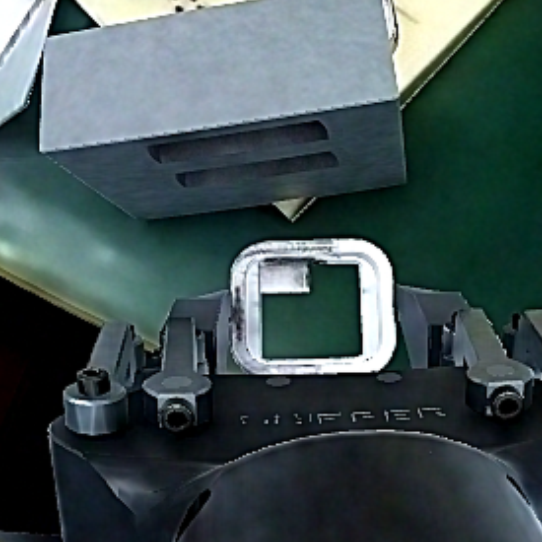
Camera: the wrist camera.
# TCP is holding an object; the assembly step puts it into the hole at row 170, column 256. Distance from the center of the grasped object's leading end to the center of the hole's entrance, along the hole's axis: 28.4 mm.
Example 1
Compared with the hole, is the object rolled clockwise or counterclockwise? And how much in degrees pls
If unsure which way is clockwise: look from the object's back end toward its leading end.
11° clockwise

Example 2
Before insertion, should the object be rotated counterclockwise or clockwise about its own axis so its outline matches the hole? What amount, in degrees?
11° counterclockwise

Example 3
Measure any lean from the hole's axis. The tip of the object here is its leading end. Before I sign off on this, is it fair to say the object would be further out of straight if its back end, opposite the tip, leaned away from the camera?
Yes

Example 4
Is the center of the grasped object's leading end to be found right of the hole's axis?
yes

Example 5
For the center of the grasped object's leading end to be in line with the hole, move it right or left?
left

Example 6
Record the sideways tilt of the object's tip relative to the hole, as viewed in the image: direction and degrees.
Right, 4°

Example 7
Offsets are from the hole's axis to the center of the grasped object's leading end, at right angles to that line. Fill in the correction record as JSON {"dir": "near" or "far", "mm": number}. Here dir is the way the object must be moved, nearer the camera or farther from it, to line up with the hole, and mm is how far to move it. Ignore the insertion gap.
{"dir": "far", "mm": 11.8}

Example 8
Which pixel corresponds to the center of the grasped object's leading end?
(310, 240)

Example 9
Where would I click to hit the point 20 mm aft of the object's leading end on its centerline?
(312, 304)

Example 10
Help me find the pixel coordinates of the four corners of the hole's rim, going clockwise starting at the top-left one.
(170, 174), (334, 150), (340, 166), (184, 188)

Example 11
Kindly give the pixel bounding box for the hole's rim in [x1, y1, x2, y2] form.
[170, 150, 340, 188]

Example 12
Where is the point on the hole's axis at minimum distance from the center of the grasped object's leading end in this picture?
(263, 253)

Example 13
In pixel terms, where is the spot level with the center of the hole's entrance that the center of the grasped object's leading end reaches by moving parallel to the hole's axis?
(300, 154)

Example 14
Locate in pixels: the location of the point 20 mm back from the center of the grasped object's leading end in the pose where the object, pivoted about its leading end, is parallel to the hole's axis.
(317, 303)
